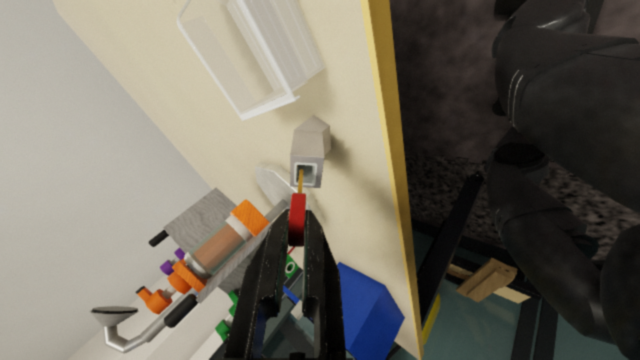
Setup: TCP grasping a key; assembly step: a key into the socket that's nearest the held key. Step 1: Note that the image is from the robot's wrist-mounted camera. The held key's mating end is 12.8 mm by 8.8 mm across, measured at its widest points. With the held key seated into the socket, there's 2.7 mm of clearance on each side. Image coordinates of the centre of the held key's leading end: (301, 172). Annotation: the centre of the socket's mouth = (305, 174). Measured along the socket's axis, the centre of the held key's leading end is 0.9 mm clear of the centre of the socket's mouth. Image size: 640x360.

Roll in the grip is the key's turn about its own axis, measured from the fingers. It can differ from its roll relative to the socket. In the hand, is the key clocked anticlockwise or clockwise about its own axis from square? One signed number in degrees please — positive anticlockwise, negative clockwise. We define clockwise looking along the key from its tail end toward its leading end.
1.7
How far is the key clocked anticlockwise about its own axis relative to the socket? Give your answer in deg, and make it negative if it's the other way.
1.6
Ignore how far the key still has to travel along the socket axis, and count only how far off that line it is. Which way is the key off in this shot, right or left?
It's off to the left.
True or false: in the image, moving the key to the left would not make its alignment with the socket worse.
False
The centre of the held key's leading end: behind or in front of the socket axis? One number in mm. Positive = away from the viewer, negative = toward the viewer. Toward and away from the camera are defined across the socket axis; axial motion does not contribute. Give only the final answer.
-2.4
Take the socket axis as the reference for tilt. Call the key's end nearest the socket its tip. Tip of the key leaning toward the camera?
Yes
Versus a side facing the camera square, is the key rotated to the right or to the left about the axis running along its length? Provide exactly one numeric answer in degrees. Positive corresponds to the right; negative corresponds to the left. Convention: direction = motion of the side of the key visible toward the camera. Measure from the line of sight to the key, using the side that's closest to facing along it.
-3.1
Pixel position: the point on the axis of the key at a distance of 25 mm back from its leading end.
(299, 195)
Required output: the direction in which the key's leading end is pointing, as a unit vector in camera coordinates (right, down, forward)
[-0.01, -0.66, 0.75]
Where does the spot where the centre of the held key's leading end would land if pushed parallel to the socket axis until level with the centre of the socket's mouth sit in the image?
(301, 171)
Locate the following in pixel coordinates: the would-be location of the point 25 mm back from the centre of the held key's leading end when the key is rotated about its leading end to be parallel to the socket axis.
(300, 194)
